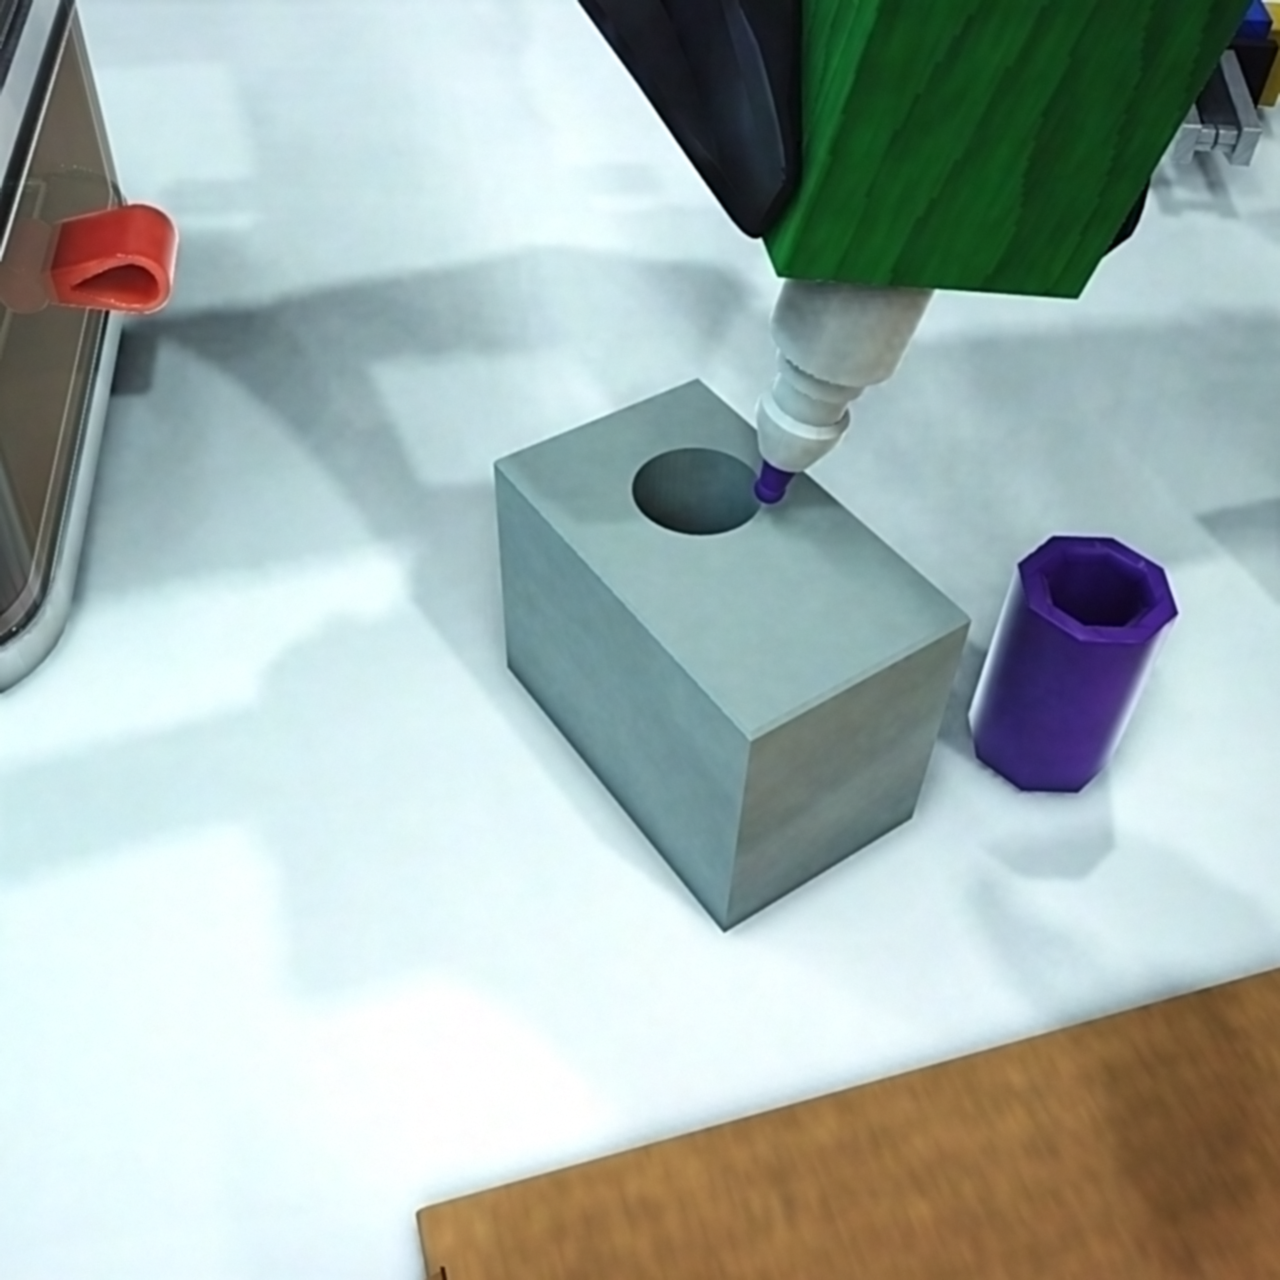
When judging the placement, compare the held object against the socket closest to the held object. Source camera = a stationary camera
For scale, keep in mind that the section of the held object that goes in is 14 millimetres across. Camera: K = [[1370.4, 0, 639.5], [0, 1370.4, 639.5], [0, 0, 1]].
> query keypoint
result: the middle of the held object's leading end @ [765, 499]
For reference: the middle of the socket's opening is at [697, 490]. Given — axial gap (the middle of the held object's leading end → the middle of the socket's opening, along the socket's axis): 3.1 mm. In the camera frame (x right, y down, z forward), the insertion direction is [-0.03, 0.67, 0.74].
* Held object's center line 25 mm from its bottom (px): [839, 328]
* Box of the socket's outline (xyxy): [631, 447, 763, 535]
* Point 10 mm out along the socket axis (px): [702, 423]
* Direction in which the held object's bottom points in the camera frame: [-0.23, 0.61, 0.76]
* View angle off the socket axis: 49°
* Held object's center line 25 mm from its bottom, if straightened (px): [788, 314]
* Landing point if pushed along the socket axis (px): [762, 519]
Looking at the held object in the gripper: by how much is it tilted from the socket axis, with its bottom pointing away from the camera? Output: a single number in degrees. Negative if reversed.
2
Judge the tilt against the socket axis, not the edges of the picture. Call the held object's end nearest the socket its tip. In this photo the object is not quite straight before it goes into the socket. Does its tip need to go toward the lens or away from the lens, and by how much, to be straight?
Toward the lens, 2°
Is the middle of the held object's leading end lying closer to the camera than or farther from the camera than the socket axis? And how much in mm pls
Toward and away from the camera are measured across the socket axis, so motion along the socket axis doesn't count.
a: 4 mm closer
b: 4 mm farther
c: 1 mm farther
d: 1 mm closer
a
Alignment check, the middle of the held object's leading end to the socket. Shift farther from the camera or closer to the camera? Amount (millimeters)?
4 mm farther
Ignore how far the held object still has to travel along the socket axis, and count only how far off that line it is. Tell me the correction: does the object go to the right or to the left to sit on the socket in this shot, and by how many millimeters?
To the left, 8 millimeters
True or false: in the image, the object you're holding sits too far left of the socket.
False
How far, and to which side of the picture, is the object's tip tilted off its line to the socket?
12° to the left
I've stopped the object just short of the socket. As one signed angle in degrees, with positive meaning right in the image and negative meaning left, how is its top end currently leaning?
12°
